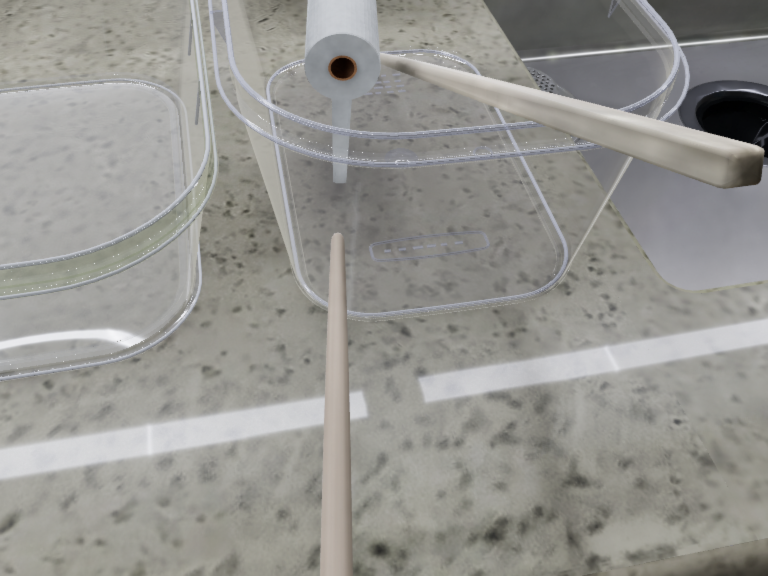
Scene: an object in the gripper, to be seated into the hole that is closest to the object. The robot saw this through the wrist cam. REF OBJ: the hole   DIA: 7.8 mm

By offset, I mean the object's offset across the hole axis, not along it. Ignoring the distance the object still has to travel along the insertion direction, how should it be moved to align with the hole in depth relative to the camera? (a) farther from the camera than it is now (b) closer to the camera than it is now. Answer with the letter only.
b
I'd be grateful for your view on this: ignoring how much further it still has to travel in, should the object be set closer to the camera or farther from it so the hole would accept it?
closer
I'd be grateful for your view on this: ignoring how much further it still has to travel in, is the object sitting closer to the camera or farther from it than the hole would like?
farther
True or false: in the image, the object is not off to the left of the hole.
False
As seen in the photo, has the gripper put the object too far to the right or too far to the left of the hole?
It has put it too far to the left.
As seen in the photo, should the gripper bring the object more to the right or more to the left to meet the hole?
It should bring it more to the right.
